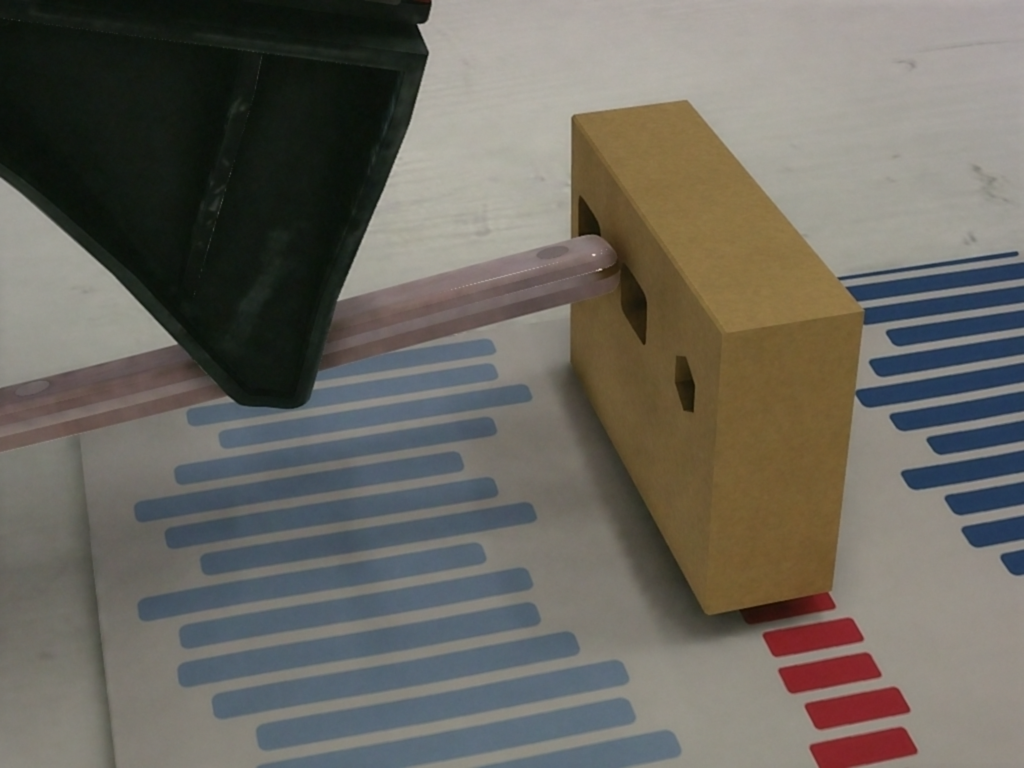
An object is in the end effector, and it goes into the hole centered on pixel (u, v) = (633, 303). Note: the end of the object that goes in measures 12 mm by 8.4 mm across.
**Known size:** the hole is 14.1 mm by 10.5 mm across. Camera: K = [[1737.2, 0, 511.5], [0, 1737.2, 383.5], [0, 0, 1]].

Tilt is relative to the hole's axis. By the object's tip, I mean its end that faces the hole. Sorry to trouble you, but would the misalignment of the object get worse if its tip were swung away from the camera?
No

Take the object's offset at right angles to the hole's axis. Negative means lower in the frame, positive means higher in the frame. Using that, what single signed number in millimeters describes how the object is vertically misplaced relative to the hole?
+8 mm

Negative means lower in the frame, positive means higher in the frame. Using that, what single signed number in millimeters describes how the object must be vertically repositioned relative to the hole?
-8 mm

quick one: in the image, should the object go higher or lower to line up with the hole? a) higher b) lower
b

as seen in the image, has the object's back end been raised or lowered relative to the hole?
it's been lowered.

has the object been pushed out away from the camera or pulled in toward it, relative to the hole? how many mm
pushed out away from the camera, 5 mm

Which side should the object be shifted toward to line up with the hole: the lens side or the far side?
the lens side

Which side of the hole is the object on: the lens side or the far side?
the far side
